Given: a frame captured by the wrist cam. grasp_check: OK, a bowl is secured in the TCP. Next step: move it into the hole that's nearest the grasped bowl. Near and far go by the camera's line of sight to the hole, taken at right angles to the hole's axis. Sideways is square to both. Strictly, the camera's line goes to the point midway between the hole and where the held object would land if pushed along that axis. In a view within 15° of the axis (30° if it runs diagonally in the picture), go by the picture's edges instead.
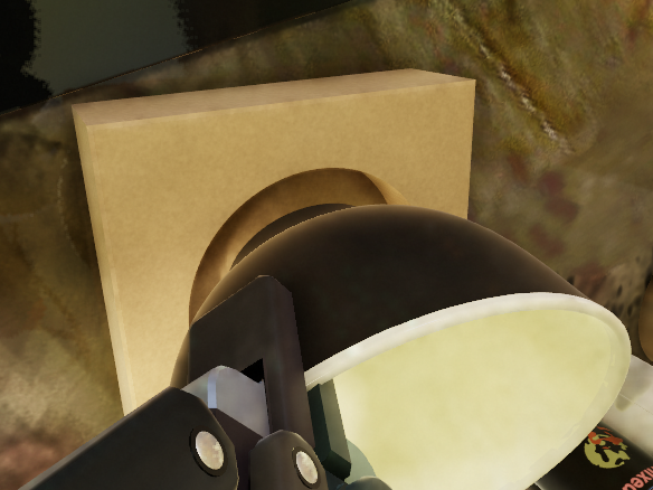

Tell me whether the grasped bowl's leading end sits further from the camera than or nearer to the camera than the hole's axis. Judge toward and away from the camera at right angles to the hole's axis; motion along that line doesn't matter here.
Nearer
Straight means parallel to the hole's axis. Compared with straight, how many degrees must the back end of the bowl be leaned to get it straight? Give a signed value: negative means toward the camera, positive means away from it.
-15°
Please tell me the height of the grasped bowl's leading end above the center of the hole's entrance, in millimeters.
15 mm
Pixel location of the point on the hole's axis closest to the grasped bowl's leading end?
[339, 317]
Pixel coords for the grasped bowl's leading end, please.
[308, 269]
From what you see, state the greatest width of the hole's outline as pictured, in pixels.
267 px
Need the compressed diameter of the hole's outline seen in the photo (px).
217 px
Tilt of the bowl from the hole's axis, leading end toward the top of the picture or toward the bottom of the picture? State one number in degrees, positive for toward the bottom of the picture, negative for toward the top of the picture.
-17
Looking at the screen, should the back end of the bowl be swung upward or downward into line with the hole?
upward
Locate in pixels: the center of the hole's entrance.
[318, 298]
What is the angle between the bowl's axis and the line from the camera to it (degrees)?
51°
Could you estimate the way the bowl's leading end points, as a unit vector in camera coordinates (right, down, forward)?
[-0.33, -0.65, 0.68]
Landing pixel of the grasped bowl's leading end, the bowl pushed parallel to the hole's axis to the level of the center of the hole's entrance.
[289, 252]
